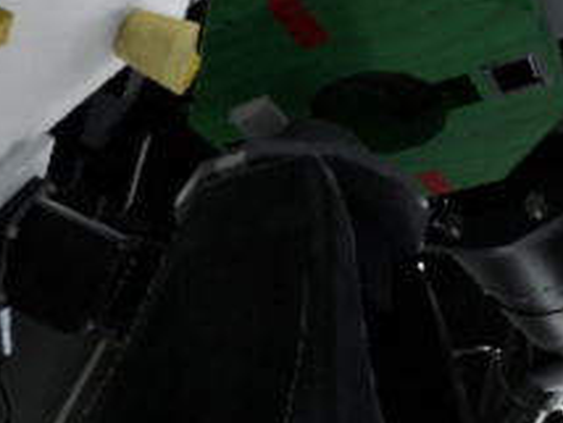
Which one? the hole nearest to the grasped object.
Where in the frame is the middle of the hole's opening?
[379, 115]
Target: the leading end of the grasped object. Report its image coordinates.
[304, 157]
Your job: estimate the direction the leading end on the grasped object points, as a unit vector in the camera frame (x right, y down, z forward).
[0.04, -0.77, 0.63]
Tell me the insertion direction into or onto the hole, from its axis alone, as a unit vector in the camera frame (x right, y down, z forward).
[0.05, -0.85, 0.52]
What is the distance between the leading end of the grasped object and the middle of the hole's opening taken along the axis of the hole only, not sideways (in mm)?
8
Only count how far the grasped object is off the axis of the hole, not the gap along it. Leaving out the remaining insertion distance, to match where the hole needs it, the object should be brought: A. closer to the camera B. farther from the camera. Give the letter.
A
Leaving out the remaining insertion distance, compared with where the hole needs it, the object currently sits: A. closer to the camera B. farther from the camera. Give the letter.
B
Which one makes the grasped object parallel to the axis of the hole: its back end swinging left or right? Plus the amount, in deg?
0.9 degrees left
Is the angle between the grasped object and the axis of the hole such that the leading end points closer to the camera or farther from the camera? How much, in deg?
7.6 degrees farther
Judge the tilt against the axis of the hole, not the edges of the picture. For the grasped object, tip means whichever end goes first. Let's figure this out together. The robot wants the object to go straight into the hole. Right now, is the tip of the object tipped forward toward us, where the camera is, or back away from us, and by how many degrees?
Back away from us, 7.6 degrees.
